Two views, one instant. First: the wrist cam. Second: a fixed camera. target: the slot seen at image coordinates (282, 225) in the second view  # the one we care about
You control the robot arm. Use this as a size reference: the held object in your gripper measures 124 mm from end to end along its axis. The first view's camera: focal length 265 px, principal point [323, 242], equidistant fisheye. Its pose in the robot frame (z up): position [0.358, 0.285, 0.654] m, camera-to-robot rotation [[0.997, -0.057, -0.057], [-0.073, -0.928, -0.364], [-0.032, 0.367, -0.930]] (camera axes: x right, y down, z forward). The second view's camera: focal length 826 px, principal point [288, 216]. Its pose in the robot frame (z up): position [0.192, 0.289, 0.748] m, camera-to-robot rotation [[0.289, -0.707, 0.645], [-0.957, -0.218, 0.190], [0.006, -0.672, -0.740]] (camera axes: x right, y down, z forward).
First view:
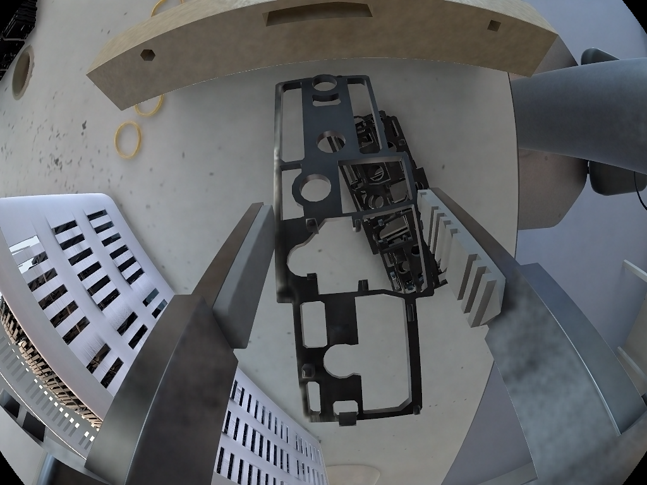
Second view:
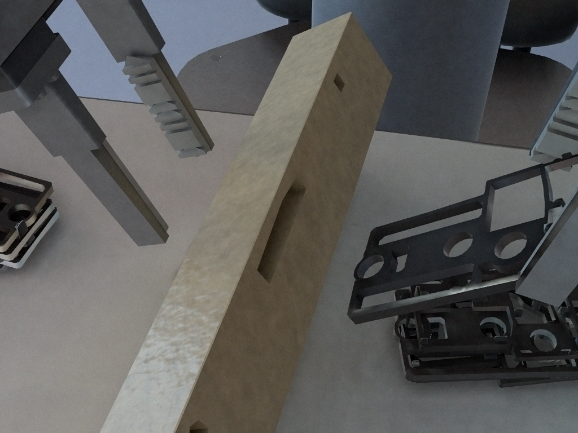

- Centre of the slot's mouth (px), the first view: [318, 11]
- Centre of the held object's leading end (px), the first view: [321, 77]
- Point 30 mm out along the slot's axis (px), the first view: [322, 51]
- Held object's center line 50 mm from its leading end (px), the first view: [332, 176]
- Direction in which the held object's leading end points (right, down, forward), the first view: [-0.08, -0.96, 0.27]
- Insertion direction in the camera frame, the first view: [-0.05, -0.97, 0.24]
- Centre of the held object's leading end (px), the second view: [356, 275]
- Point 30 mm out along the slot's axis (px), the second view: [362, 204]
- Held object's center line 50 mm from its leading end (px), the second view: [500, 238]
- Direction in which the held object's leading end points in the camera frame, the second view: [-0.78, 0.26, 0.57]
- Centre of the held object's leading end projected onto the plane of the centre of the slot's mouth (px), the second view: [325, 282]
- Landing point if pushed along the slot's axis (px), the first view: [320, 60]
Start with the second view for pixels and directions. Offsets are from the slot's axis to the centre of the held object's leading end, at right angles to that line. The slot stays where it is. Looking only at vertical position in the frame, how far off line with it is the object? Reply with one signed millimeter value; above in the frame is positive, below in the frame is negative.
-20.9 mm
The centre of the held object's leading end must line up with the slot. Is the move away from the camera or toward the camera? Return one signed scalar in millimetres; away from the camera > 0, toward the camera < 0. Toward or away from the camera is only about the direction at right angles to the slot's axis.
-16.4
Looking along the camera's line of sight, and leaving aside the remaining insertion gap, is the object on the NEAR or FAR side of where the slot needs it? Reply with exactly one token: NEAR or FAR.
FAR
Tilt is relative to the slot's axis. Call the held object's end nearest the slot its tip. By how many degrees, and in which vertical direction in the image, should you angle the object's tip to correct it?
2° up
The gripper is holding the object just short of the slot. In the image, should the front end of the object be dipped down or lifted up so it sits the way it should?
up
